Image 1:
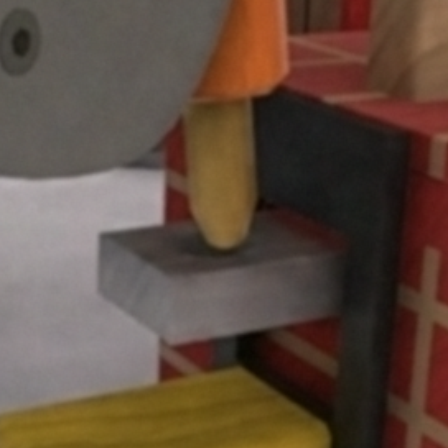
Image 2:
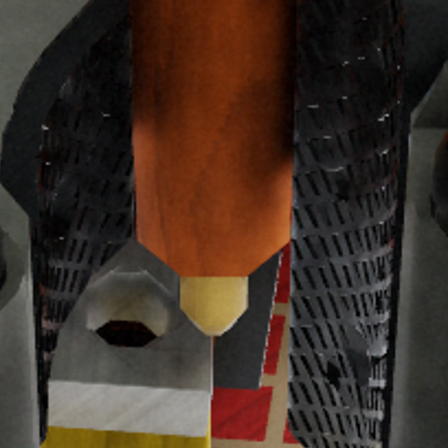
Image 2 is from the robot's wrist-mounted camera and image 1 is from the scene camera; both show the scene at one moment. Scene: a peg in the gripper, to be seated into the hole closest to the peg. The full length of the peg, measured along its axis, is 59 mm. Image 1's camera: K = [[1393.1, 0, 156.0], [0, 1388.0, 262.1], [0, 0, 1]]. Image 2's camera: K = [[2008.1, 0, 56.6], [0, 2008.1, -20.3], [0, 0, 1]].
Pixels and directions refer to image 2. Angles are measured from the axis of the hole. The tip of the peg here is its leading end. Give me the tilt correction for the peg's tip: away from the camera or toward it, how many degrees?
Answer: Toward the camera, 5°

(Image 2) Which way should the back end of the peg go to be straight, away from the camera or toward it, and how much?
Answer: Away from the camera, 5 degrees.

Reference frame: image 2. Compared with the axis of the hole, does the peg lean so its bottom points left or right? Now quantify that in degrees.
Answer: right, 5°

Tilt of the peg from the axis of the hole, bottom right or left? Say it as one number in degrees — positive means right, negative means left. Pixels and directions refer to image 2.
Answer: 5

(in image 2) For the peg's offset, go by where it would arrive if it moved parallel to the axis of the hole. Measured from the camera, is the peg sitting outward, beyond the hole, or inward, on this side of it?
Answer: Inward

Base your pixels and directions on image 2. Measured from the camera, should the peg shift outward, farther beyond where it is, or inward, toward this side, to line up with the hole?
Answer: Outward
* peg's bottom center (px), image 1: (226, 243)
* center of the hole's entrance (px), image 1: (210, 243)
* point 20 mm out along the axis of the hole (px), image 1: (218, 50)
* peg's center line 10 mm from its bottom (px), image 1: (219, 142)
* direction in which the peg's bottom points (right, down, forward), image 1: [0.08, 0.95, 0.29]
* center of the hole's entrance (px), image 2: (128, 309)
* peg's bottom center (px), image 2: (213, 322)
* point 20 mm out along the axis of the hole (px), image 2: (140, 163)
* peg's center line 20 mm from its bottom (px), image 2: (213, 187)
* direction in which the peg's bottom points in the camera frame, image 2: [0.06, 0.70, 0.71]
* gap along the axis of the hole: 2.7 mm
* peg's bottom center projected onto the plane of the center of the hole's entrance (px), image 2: (211, 340)
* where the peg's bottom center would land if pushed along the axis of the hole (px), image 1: (225, 269)

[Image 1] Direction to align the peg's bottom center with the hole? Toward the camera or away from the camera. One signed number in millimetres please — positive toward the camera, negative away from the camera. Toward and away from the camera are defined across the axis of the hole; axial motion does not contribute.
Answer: -8.3
